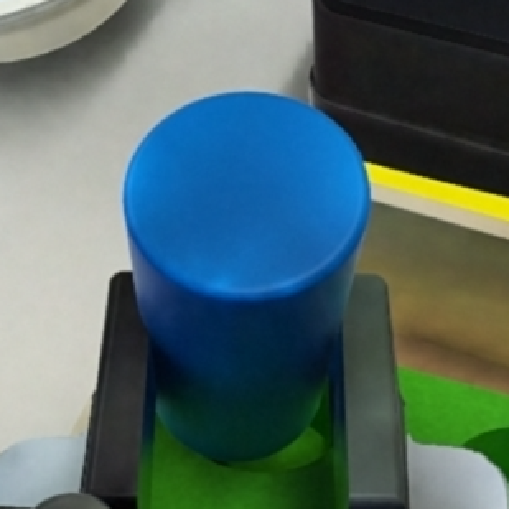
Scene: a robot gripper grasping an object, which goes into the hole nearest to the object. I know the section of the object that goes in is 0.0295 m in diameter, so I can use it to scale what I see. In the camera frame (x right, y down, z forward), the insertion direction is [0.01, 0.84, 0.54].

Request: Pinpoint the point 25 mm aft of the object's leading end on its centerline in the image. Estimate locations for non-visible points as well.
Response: x=238, y=314
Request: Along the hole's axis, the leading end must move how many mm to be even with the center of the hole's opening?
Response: 6.8 mm
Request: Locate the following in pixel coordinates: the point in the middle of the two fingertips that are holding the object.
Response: x=244, y=314
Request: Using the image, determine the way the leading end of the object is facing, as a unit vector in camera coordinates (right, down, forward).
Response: [0.05, 0.49, 0.87]
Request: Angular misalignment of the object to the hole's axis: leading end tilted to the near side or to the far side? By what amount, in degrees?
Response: 28° to the far side
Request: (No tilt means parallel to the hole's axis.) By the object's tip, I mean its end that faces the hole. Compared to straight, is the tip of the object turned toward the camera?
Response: No
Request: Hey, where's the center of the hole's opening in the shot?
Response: x=258, y=409
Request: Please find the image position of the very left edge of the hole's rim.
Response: x=171, y=404
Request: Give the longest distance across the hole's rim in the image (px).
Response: 172
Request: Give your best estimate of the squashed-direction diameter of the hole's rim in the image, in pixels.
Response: 117
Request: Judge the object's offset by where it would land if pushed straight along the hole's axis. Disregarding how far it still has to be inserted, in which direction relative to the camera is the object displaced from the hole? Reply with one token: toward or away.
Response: toward
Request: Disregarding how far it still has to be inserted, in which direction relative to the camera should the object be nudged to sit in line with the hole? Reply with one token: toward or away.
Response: away
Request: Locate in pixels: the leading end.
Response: x=236, y=380
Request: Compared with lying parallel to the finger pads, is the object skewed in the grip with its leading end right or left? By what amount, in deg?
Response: 0°
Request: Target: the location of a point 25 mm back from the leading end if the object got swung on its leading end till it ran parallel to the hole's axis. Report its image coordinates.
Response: x=240, y=256
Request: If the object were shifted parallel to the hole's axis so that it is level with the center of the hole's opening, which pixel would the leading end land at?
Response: x=234, y=410
